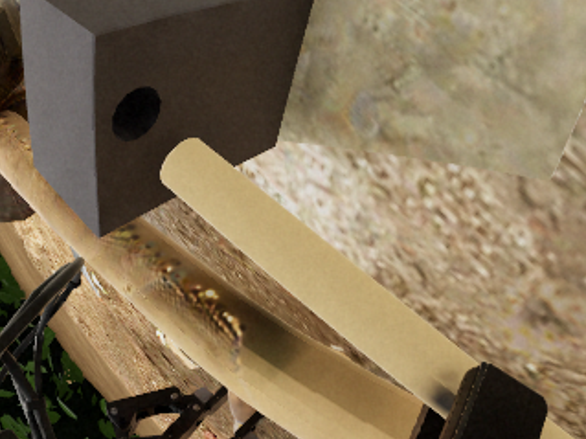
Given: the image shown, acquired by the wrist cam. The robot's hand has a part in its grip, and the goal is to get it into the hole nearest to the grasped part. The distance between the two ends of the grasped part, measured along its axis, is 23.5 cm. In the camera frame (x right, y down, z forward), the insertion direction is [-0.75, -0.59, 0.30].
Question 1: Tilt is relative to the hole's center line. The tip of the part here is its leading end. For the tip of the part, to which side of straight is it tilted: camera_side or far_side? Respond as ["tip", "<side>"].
["tip", "camera_side"]
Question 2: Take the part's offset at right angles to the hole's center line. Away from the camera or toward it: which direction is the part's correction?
Toward the camera.
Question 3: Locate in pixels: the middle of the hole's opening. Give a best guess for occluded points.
(136, 114)
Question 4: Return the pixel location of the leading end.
(176, 157)
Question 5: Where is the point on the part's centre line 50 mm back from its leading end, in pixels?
(335, 284)
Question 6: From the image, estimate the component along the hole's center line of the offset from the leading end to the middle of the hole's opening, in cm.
1.3 cm
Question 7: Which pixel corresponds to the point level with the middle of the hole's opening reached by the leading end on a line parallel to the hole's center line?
(145, 131)
